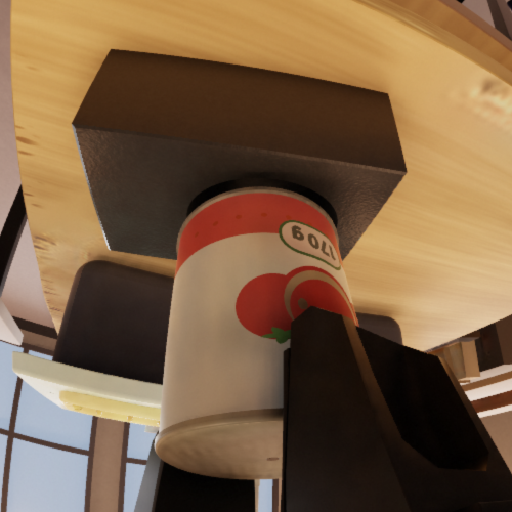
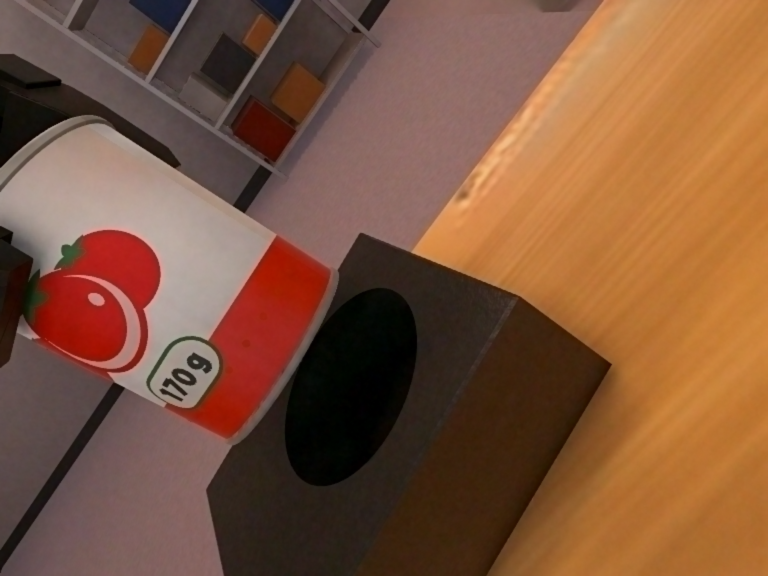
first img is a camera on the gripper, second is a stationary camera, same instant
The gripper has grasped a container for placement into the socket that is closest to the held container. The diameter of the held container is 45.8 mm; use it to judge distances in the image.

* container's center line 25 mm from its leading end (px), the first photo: (262, 323)

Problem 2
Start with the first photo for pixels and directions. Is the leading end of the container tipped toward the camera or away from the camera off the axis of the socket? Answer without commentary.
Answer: away
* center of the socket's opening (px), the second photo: (343, 378)
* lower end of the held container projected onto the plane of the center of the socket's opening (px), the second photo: (329, 372)
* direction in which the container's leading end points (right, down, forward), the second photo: [0.81, 0.53, 0.24]
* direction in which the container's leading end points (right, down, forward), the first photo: [-0.09, -0.60, 0.80]

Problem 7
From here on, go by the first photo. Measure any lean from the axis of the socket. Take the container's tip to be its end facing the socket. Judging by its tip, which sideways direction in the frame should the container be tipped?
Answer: Right

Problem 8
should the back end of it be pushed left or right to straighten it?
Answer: left
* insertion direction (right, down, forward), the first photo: [0.01, -0.80, 0.60]
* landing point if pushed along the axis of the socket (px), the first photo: (259, 212)

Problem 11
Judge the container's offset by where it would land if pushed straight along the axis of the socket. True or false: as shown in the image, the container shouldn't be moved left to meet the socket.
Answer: True
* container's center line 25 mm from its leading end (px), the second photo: (187, 296)
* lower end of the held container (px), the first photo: (257, 250)
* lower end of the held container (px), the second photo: (285, 353)
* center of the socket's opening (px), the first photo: (261, 224)

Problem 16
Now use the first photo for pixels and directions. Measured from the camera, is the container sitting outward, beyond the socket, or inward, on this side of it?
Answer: Inward
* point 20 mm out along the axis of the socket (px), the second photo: (271, 346)
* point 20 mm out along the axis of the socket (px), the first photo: (259, 283)

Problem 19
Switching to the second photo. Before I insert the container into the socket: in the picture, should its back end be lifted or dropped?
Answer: Dropped

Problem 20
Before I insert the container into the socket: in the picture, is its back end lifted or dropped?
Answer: Lifted
